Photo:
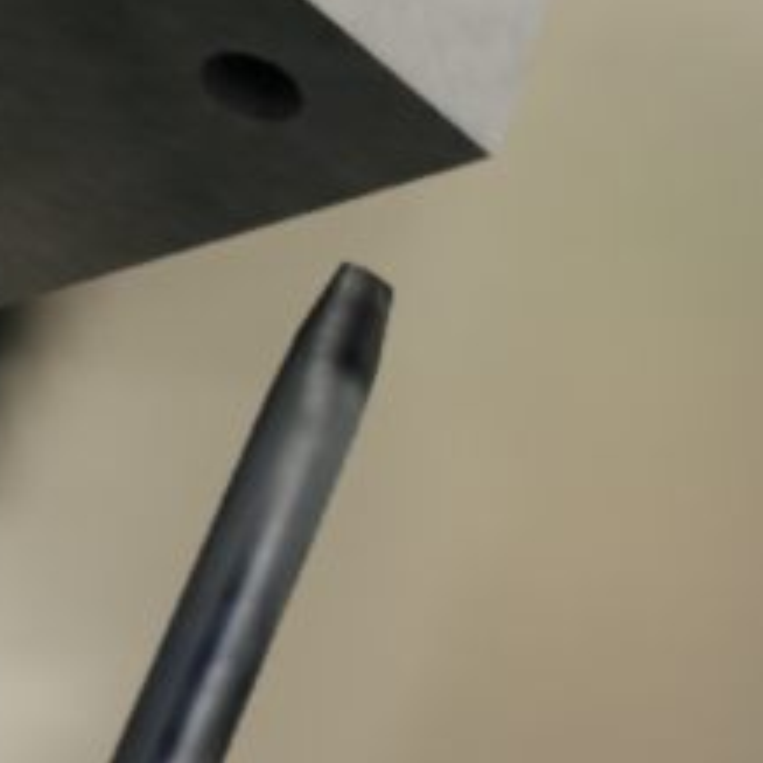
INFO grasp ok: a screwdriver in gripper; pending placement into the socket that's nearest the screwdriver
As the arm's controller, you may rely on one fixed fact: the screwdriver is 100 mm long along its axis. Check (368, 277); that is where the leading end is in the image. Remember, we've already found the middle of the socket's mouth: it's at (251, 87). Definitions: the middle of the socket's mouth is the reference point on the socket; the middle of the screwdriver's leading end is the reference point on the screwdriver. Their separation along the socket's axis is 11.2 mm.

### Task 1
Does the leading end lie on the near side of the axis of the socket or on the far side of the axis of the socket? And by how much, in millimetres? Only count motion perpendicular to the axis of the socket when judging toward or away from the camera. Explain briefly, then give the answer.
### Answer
Leading end at (368, 277), socket at (251, 87)
Gap along the axis ≈ 11.2 mm
Pushed straight in, it lands at (425, 109)
Its miss has a component of 38.7 px to the near side
Scale that way ≈ 9.64 px/mm
Offset = 38.7 / 9.64 = 4.0 mm
=> Near side, 4.0 mm

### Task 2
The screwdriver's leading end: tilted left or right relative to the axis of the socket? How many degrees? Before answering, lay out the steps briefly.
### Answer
Leading end at (368, 277)
20 mm back along its center line: (228, 606)
If it were straight, that would be at (253, 616)
The difference has a component of 26.9 px left
At about 20.13 px/mm, that's 26.9 / 20.13 = 1.3 mm
Its back end leans asin(1.3 / 20) = 4° that way, so its leading end points right
=> Right, 4°
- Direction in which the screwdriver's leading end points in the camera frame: [0.38, -0.85, 0.38]
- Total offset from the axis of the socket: 10.5 mm
